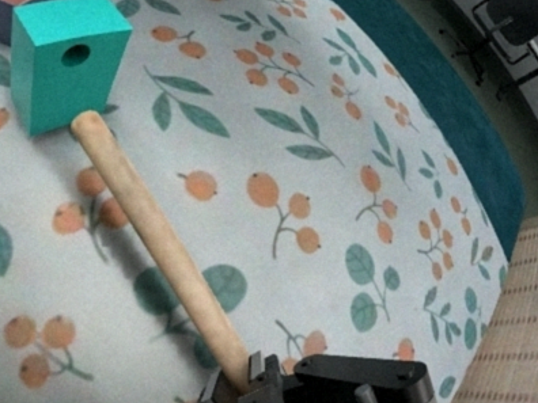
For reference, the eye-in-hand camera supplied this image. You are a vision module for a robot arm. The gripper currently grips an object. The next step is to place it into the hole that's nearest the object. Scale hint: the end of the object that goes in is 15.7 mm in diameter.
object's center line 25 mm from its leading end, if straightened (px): (102, 153)
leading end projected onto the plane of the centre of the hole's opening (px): (55, 73)
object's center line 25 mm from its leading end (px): (105, 154)
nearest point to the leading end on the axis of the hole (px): (103, 98)

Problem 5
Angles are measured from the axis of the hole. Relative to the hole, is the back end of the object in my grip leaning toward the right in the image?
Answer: Yes

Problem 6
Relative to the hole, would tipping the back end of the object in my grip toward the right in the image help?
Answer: No

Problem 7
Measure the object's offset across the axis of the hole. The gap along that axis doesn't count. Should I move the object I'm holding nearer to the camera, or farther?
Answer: I should move it nearer.

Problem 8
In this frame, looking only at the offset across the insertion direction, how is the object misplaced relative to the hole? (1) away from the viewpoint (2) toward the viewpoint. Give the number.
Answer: 1

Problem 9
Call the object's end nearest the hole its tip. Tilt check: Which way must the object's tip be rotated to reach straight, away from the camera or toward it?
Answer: The tip must be rotated 7° away from the camera.
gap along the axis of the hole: 34.8 mm

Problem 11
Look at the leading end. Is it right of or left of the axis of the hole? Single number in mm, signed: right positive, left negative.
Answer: -14.0
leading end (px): (81, 116)
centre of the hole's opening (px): (76, 55)
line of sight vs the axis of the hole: 48 degrees
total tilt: 7 degrees
